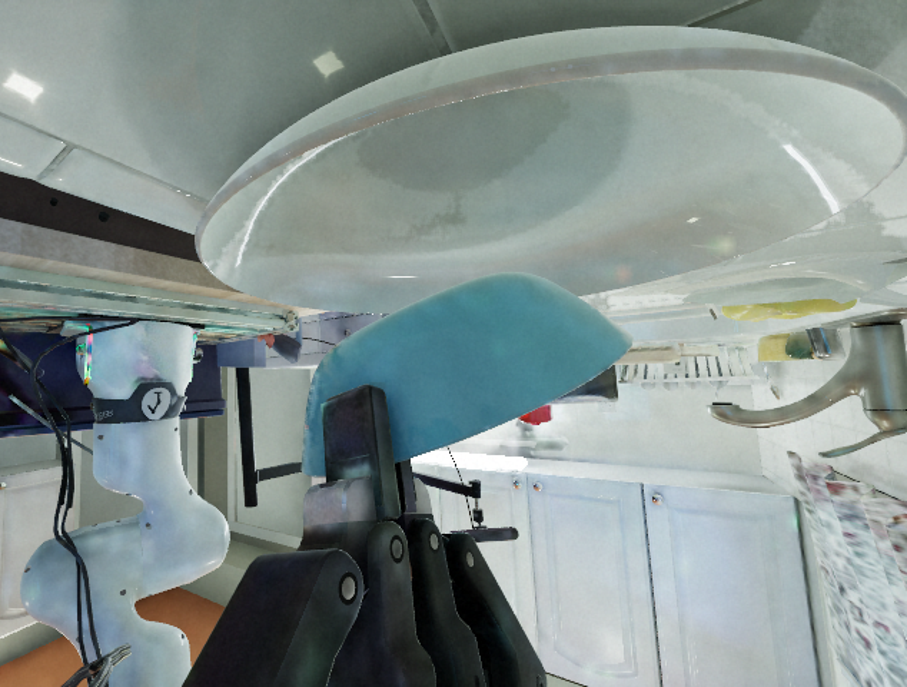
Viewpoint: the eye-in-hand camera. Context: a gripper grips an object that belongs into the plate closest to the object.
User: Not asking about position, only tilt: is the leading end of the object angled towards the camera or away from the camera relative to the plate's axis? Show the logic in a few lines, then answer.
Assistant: If it were straight, the object would be seen about 80° from end-on
It's seen about 85° from end-on
Its tail end leans 85 - 80 = 5° away from the camera, so its leading end points towards the camera
Answer: Towards
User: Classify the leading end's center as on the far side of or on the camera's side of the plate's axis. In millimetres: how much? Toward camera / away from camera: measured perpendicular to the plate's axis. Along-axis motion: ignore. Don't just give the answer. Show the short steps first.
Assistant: Leading end at [411, 309], plate at [472, 269]
Gap along the axis ≈ 13.8 mm
Pushed straight in, it lands at [410, 280]
Its miss has a component of 5.2 px away from the camera
Scale that way ≈ 0.57 px/mm
Offset = 5.2 / 0.57 = 9.1 mm
Answer: Far side, 9.1 mm
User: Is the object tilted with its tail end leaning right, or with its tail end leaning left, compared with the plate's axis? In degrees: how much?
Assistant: Right, 21°
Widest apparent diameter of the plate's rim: 698 px
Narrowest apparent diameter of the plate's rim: 210 px
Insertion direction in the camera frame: [-0.04, -1.00, 0.09]
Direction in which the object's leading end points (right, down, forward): [-0.40, -0.91, 0.07]
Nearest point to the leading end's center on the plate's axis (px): [474, 301]
